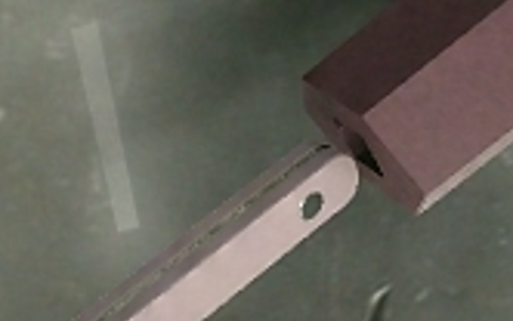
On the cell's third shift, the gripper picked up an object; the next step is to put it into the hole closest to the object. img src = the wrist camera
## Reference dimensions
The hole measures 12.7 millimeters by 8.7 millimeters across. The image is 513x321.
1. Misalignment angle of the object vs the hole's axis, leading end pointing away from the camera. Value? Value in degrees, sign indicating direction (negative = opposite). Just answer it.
15
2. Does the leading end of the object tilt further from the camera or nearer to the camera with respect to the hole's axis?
Further
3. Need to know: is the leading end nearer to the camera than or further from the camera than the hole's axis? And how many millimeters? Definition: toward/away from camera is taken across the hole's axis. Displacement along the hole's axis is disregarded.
Hard to tell from this view: somewhere between 6 mm nearer and 4 mm further. A closer look or another angle would help.
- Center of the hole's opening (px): [358, 147]
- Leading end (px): [342, 159]
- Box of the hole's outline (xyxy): [329, 114, 386, 181]
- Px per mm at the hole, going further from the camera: 1.4
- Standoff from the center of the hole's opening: 3 mm
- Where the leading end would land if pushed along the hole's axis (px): [357, 146]
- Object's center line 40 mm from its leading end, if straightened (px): [168, 297]
